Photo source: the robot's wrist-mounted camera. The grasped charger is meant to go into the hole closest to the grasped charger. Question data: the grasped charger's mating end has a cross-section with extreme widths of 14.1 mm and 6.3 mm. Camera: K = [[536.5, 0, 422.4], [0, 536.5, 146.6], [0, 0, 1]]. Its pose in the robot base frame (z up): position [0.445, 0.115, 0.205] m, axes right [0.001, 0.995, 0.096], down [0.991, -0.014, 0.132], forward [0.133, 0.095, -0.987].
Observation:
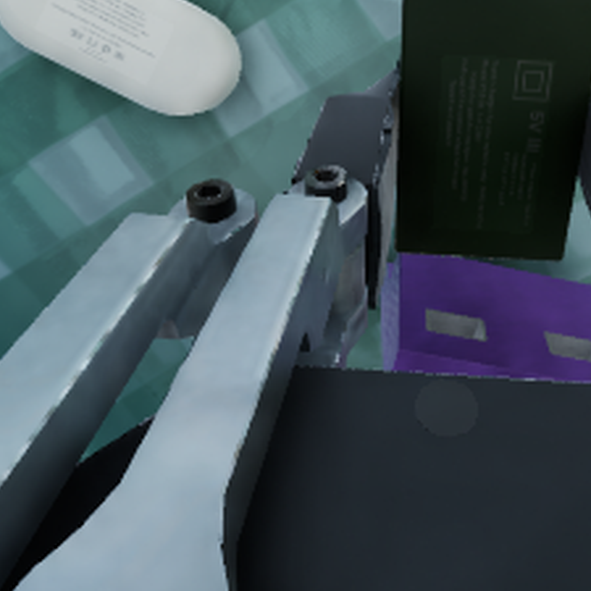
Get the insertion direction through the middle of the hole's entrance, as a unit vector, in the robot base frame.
[0.93, -0.23, -0.29]
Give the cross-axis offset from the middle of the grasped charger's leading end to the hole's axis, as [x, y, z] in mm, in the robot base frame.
[1.3, 4.0, 0.8]
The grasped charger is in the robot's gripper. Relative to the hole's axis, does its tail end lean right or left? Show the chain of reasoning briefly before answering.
Leading end at (466, 252)
50 mm back along its center line: (482, 74)
If it were straight, that would be at (526, 82)
The difference has a component of 44.4 px left
At about 4.19 px/mm, that's 44.4 / 4.19 = 10.6 mm
Its tail end leans asin(10.6 / 50) = 12° that way, so its leading end points right
So: Left
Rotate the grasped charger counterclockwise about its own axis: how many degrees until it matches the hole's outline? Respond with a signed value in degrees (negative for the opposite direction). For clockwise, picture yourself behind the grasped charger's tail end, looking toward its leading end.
3
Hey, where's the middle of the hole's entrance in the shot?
(455, 324)
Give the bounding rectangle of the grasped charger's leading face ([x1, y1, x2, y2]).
[440, 245, 492, 260]
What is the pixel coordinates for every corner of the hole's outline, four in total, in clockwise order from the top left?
(429, 310), (480, 320), (483, 339), (430, 329)
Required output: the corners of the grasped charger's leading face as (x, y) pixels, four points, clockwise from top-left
(440, 245), (490, 247), (492, 260), (440, 257)
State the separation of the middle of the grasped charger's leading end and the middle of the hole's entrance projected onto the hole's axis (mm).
24.3 mm
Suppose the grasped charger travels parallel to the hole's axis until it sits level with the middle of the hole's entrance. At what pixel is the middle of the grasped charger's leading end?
(441, 320)
